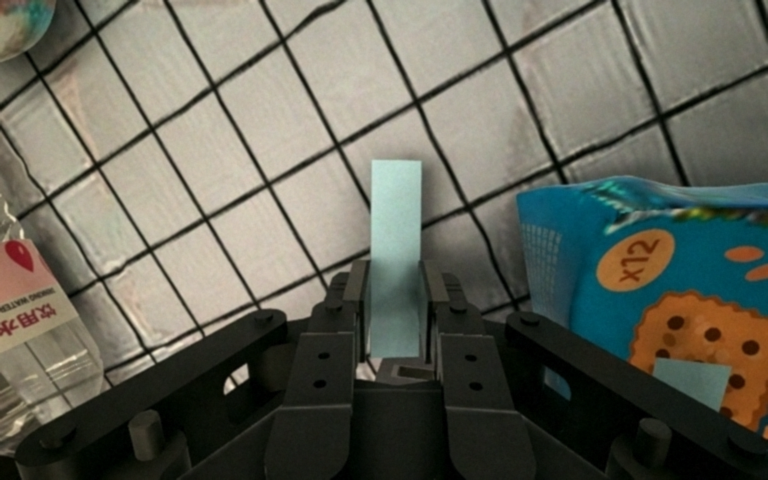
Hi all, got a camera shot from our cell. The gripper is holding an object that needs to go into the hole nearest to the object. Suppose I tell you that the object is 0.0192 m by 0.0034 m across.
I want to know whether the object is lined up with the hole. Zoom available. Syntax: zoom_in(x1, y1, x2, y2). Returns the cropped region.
zoom_in(280, 190, 540, 450)
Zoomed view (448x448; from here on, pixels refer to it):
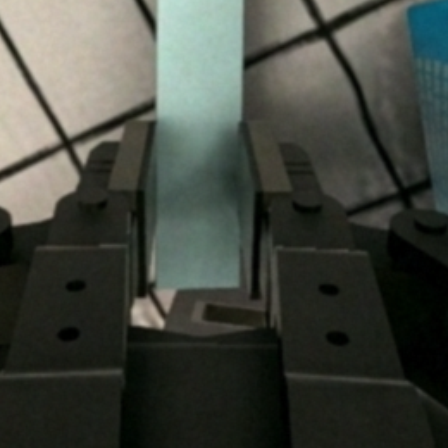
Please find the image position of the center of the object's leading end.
(197, 285)
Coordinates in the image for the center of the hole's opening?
(252, 318)
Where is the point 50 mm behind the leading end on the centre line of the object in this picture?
(199, 67)
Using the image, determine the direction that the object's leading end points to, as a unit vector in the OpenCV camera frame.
[-0.01, 1.00, 0.08]
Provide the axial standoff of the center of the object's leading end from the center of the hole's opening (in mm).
7.8 mm
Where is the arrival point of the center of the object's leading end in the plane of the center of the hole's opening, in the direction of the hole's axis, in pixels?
(196, 315)
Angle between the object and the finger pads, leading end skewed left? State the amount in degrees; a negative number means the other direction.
0.0
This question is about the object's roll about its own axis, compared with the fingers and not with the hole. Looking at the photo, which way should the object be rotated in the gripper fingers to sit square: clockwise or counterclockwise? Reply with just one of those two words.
clockwise
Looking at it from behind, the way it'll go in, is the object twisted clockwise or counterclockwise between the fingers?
counterclockwise
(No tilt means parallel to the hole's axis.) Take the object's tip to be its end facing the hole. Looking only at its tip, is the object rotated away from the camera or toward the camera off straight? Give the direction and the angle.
Toward the camera, 11.6°
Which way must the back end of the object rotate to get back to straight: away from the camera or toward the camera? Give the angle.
Toward the camera, 11.6°
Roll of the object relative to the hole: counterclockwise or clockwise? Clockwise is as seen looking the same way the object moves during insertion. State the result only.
Counterclockwise
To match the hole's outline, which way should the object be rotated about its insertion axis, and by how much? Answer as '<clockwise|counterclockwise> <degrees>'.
clockwise 16.4
